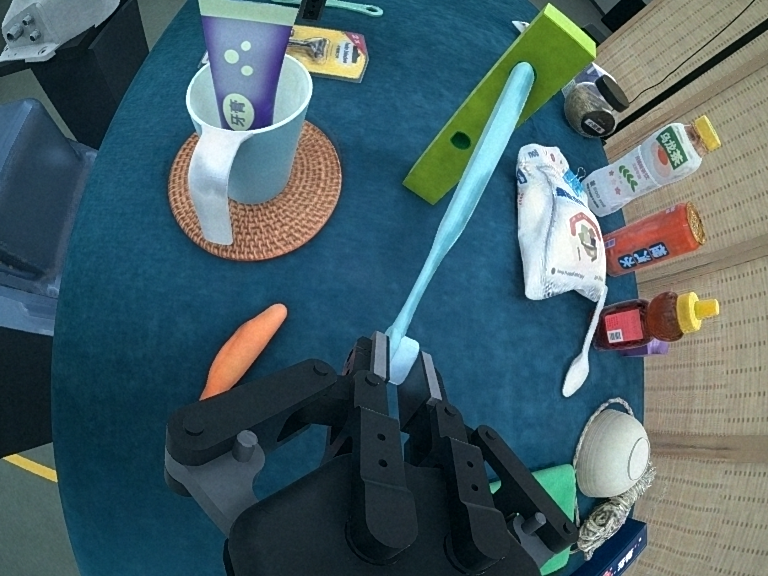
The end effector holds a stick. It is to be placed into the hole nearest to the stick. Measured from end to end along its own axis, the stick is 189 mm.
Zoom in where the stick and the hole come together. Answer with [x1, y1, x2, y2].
[460, 0, 590, 130]
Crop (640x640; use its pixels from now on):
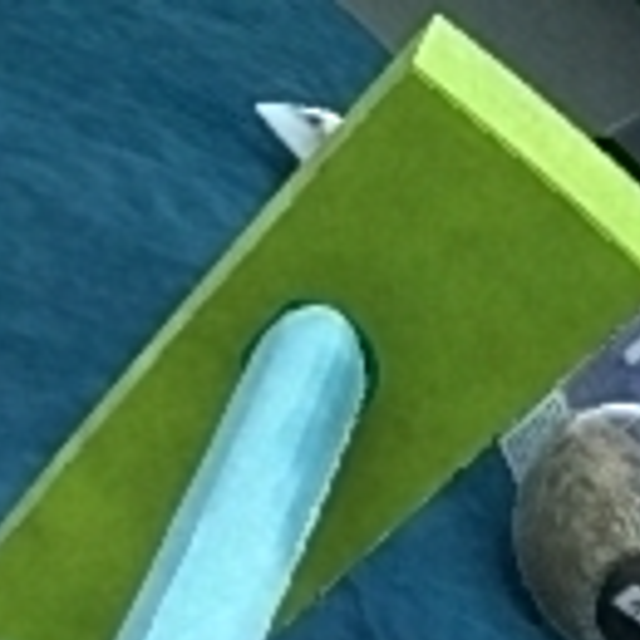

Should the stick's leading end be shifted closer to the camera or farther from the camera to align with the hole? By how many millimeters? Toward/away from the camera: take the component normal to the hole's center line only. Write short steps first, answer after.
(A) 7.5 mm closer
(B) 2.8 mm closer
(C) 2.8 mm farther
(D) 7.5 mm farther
Leading end at (325, 325), hole at (308, 363)
Gap along the axis ≈ 3.4 mm
Pushed straight in, it lands at (330, 315)
Its miss has a component of 52.2 px closer to the camera
Scale that way ≈ 6.92 px/mm
Offset = 52.2 / 6.92 = 7.5 mm
So: D

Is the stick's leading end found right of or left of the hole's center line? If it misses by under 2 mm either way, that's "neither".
neither

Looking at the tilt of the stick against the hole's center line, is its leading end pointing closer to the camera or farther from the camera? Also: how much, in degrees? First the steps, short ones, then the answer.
If it were straight, the stick would be seen about 25° from end-on
It's seen about 48° from end-on
Its rear end leans 48 - 25 = 23° farther from the camera, so its leading end points closer to the camera
So: closer, 23°

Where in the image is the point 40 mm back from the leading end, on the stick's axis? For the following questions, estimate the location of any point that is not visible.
(217, 566)

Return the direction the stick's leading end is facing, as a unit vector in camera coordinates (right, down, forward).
[0.45, -0.89, -0.05]

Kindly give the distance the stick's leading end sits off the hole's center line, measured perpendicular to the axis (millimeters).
7.5 mm
